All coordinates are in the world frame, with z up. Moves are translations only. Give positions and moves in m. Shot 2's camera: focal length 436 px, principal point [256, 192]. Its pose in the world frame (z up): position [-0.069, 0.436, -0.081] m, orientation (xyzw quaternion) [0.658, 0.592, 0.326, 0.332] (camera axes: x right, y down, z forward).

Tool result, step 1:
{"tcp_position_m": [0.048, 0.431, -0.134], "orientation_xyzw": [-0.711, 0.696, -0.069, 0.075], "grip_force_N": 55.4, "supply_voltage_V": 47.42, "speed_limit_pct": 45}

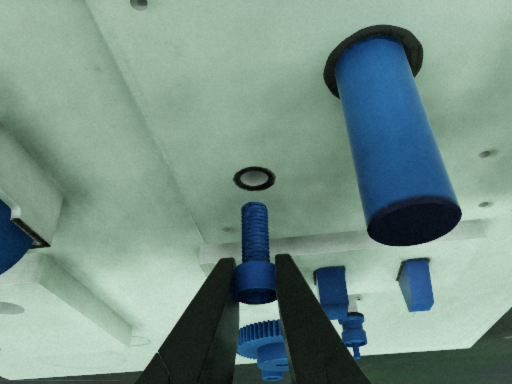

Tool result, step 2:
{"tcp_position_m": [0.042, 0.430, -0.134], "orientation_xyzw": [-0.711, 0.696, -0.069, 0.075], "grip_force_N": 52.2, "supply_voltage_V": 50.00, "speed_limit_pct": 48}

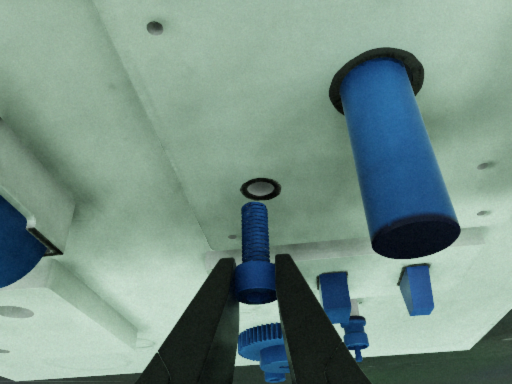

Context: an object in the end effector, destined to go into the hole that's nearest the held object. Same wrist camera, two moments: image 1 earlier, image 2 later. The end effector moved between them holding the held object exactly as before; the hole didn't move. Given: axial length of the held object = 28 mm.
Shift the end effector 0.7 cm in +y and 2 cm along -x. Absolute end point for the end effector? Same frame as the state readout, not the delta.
[0.022, 0.437, -0.134]

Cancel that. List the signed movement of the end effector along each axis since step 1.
[-0.006, -0.001, 0.000]
